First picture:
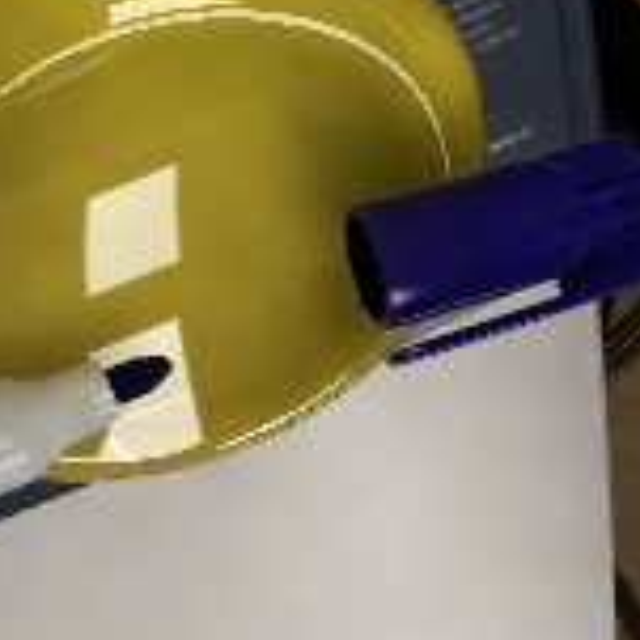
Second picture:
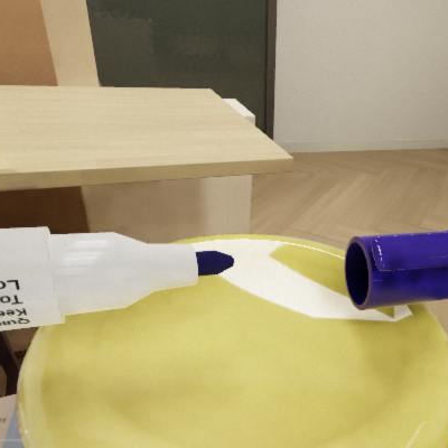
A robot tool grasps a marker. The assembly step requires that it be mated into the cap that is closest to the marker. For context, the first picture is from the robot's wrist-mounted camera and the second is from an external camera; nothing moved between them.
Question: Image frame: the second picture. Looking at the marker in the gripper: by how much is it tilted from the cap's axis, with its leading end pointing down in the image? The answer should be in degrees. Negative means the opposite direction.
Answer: 0
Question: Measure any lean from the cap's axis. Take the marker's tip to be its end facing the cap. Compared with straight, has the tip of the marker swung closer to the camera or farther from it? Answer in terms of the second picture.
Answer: farther
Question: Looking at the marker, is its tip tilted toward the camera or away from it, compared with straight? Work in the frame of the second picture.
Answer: away
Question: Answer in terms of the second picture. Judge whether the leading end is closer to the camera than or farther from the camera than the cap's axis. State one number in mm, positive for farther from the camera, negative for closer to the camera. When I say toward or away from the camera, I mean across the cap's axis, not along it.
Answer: -4
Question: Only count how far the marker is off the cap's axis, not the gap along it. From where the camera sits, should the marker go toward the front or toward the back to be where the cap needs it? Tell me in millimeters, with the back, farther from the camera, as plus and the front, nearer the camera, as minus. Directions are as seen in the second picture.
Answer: +4 mm
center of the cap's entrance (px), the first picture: (365, 268)
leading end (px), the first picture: (172, 362)
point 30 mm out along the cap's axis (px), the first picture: (119, 333)
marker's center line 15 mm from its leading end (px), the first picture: (49, 414)
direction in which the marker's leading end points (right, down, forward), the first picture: [0.92, -0.38, 0.10]
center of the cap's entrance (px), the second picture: (356, 273)
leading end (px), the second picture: (234, 260)
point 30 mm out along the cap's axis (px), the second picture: (210, 287)
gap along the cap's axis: 25 mm
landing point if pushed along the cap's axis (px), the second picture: (361, 250)
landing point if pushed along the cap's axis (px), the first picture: (383, 305)
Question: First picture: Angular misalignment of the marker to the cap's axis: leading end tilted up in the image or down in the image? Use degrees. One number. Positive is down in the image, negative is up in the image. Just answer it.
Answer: -9
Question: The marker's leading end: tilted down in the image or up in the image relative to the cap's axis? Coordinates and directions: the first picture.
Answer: up
